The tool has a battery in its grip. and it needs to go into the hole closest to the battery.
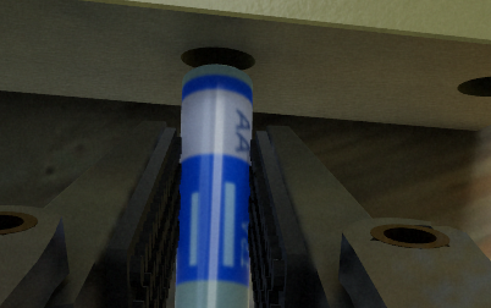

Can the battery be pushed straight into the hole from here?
Not yet. Swing the battery's back end 13 deg further from the camera, pivoting on its leading end. Then push it straight in.
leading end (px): (217, 81)
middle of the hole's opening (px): (218, 60)
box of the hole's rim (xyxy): [180, 47, 255, 72]
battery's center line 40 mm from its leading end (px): (212, 278)
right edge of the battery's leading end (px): (252, 83)
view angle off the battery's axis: 61 deg
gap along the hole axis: 4 mm
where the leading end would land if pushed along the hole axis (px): (218, 60)
